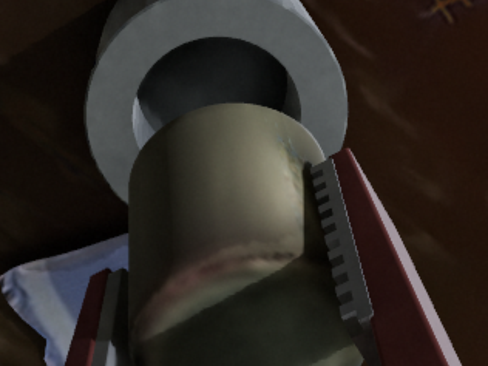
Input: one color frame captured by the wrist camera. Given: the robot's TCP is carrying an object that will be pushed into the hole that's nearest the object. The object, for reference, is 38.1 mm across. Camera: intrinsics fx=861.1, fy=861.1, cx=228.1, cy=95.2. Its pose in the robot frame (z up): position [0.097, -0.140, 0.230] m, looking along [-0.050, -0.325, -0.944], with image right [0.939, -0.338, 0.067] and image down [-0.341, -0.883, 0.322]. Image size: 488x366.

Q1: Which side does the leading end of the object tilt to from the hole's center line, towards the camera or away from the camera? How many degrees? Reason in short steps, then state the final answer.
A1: If it were straight, the object would be seen about 25° from end-on
It's seen about 38° from end-on
Its rear end leans 38 - 25 = 13° away from the camera, so its leading end points towards the camera
Final answer: 13° towards
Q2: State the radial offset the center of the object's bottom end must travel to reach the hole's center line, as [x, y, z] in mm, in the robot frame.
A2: [-0.1, 0.5, 0.0]
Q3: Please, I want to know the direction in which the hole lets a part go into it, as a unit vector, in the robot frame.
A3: [0.00, 0.00, -1.00]
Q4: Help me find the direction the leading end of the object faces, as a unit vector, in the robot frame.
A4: [0.05, 0.23, -0.97]
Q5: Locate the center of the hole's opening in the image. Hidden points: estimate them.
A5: (217, 118)
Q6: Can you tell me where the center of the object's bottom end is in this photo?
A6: (228, 182)
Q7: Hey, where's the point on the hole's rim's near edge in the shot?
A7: (204, 37)
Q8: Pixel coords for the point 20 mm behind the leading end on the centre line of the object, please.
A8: (239, 253)
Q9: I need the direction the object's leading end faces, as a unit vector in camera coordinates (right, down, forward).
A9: [-0.10, -0.53, 0.84]
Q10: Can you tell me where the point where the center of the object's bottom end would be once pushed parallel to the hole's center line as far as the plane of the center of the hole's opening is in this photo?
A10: (218, 120)
